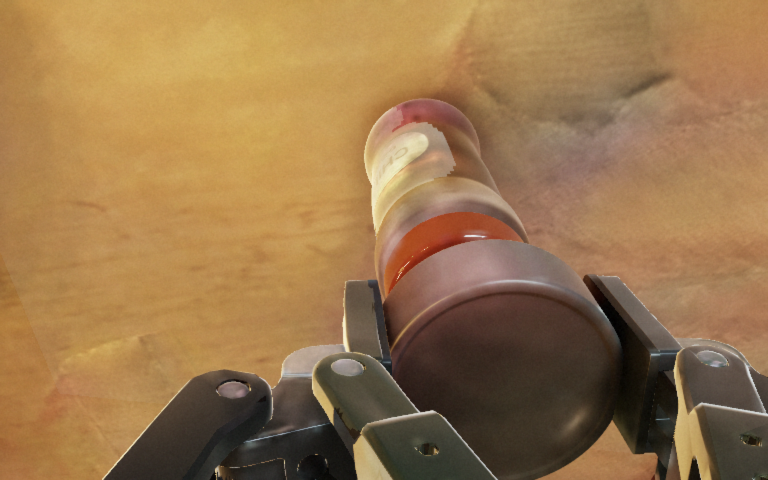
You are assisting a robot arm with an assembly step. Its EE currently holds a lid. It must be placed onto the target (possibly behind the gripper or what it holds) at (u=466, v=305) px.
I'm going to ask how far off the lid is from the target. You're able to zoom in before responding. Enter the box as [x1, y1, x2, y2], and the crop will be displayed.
[310, 100, 690, 480]
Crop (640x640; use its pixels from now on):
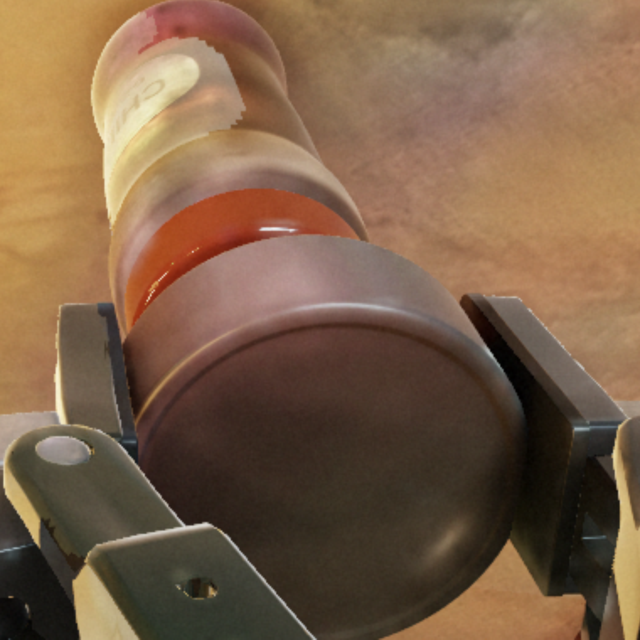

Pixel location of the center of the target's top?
[262, 346]

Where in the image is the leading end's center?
[293, 405]

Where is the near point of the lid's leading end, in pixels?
[245, 240]

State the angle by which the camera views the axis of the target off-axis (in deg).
35°

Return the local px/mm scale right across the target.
6.5

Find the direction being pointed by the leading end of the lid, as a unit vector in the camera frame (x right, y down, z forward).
[-0.07, -0.42, 0.91]

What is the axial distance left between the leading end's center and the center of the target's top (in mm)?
27.8 mm

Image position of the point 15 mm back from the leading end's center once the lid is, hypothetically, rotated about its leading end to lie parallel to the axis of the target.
[316, 481]

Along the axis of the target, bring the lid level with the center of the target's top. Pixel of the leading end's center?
[260, 294]

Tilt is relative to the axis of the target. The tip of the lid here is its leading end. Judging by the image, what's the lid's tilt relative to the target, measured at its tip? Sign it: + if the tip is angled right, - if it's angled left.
-2°

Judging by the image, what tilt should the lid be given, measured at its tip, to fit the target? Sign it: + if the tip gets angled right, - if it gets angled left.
2°

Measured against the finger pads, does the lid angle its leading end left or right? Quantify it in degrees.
0°

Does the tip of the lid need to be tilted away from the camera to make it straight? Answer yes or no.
no

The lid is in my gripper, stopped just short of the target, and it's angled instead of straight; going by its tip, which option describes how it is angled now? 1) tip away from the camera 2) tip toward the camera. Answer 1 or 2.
1

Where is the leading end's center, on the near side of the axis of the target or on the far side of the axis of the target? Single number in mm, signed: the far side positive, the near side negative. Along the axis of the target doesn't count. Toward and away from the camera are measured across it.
-9.2

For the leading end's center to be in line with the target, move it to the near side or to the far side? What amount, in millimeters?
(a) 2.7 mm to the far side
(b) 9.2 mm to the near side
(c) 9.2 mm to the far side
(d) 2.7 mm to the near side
c
